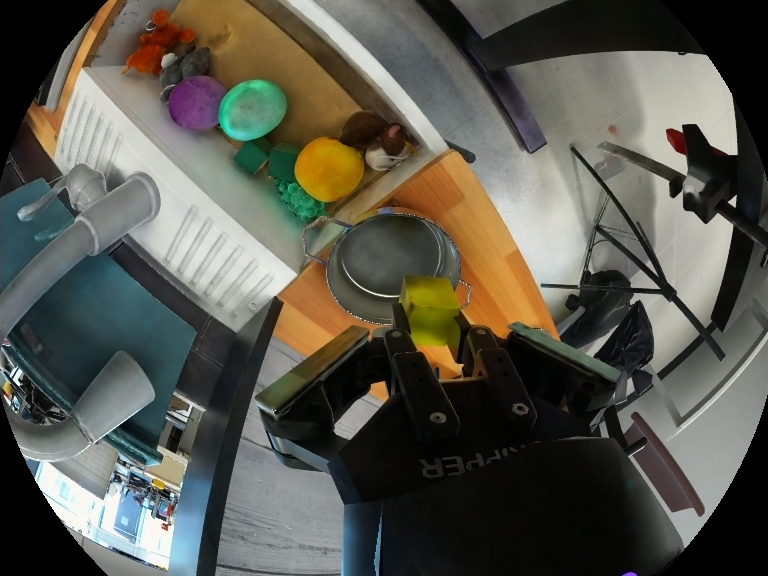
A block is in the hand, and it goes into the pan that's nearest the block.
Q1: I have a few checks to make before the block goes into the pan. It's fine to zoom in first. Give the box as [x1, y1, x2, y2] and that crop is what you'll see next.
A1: [300, 160, 570, 430]
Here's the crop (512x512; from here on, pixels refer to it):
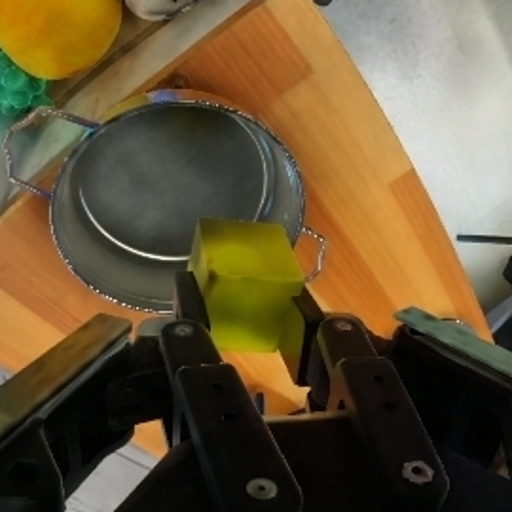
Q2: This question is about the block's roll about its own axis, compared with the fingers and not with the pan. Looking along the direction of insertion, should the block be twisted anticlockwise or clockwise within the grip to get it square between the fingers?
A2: anticlockwise
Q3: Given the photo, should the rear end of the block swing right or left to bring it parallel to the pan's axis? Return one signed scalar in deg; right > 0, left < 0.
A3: -0.6
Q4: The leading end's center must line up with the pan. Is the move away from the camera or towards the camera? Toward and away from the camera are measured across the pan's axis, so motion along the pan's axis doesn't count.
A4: Away
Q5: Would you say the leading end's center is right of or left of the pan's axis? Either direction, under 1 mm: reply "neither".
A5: Right
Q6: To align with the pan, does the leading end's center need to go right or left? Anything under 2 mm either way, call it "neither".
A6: Left
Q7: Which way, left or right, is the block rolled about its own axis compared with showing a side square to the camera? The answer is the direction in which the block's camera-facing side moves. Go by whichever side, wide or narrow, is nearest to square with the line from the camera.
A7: Right
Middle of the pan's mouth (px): (179, 222)
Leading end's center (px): (231, 257)
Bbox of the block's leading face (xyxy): [182, 215, 282, 294]
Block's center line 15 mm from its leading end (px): (238, 287)
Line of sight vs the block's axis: 39.0°
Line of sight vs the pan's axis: 35.0°
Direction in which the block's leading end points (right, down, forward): [-0.05, -0.59, 0.81]
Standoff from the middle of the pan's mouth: 29 mm
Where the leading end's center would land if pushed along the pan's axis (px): (219, 209)
